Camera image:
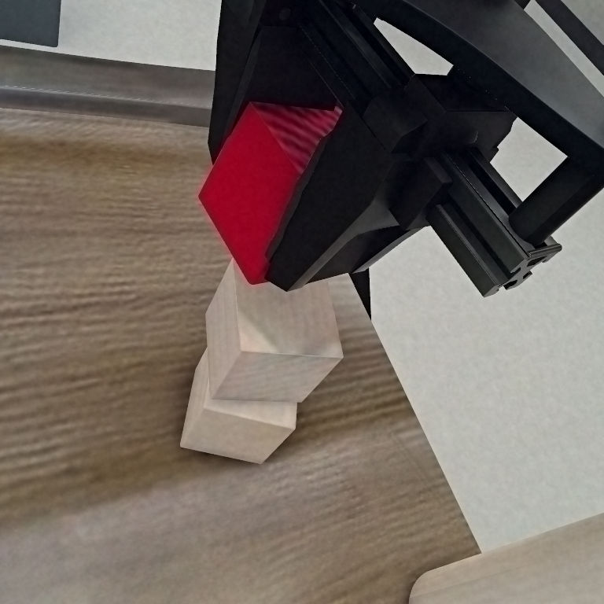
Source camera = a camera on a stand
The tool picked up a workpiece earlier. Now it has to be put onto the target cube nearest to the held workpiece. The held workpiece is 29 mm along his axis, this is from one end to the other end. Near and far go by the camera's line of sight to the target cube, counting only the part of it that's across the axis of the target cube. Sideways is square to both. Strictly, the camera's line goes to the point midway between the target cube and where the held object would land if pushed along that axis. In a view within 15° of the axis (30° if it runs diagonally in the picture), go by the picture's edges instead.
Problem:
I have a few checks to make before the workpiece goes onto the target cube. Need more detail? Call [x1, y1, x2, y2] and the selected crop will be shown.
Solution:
[80, 100, 360, 380]
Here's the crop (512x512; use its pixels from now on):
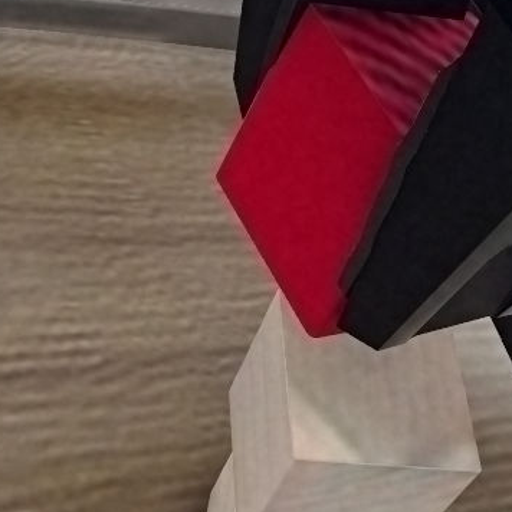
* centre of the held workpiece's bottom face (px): [344, 244]
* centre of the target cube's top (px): [379, 376]
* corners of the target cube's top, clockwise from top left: [277, 284], [450, 310], [485, 471], [294, 457]
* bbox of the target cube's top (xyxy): [277, 284, 485, 471]
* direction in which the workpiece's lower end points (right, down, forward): [-0.48, 0.58, 0.66]
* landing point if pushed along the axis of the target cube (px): [308, 311]
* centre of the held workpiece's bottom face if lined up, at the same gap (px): [422, 314]
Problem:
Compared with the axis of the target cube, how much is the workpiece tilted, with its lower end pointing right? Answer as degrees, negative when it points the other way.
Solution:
-4
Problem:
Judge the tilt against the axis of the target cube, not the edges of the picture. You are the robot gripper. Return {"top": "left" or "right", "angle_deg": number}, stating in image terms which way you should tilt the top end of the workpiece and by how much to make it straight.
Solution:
{"top": "left", "angle_deg": 4}
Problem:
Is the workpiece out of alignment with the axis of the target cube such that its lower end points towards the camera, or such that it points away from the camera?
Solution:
towards
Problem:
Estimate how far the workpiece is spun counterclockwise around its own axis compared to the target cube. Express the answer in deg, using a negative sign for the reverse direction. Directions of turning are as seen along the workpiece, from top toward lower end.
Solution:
23
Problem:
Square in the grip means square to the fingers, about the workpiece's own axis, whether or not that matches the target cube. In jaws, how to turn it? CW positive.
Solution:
+2°
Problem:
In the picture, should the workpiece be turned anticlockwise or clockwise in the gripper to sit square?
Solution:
clockwise
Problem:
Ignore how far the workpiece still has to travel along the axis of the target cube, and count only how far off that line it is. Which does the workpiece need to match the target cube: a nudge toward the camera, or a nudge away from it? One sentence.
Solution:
It needs a nudge toward the camera.
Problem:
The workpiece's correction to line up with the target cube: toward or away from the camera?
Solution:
Toward
